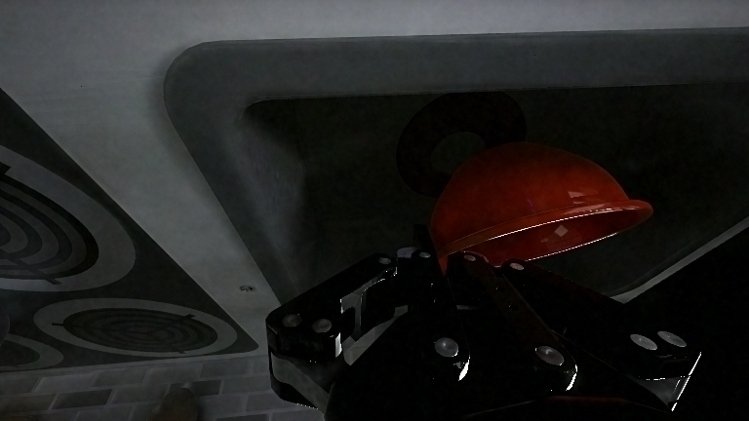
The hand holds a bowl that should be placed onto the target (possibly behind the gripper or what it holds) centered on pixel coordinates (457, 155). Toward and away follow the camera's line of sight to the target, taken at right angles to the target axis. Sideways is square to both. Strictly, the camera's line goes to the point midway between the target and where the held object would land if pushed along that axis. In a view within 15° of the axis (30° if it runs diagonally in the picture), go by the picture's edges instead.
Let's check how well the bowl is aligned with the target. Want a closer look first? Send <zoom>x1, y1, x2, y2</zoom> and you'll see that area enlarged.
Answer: <zoom>360, 10, 600, 250</zoom>
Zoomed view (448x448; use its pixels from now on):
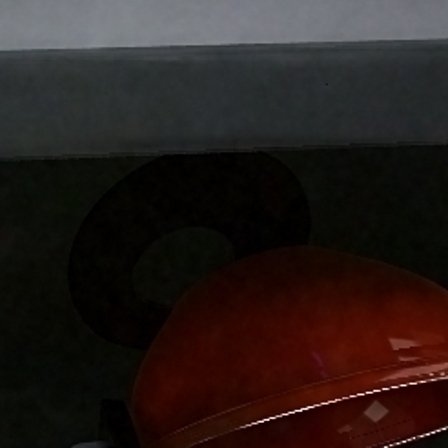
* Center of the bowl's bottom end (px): (250, 292)
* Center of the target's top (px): (182, 271)
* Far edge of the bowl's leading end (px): (262, 318)
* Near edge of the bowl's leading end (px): (234, 258)
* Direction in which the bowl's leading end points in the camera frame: [-0.16, -0.91, 0.38]
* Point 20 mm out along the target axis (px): (198, 307)
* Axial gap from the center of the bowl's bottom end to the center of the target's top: 2.02 cm
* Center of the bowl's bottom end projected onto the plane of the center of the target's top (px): (230, 255)

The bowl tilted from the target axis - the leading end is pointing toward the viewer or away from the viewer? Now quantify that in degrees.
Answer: 18 degrees toward
